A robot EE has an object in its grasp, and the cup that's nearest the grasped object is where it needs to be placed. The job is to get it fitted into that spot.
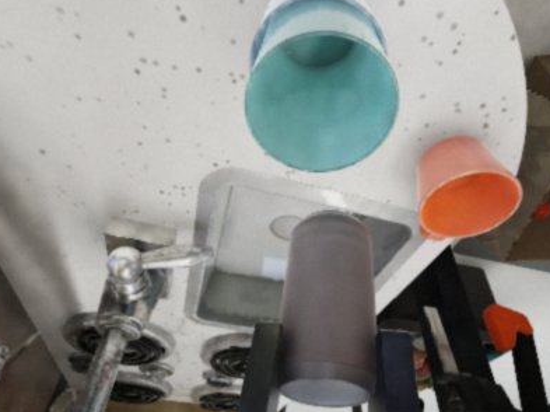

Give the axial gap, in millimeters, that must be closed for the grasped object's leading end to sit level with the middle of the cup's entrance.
21 mm

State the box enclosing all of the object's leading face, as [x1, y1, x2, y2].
[295, 208, 366, 254]

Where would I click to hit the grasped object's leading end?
(330, 233)

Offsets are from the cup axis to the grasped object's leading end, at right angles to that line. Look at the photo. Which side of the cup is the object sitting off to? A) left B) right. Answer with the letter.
B

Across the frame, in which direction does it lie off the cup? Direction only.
right

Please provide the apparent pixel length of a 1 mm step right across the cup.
3.2

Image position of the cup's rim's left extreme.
(249, 117)

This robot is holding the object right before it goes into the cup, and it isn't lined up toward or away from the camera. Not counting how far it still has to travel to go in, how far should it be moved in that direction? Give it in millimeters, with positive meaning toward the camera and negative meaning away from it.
+34 mm

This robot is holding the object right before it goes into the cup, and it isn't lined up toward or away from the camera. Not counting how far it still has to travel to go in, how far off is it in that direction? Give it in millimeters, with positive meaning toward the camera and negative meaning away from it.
-34 mm

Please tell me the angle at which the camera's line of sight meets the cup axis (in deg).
32°

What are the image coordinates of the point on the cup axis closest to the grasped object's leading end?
(322, 153)

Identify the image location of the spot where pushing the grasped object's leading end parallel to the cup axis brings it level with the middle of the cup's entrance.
(328, 192)

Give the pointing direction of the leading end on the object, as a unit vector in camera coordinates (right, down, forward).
[0.08, -0.77, 0.63]
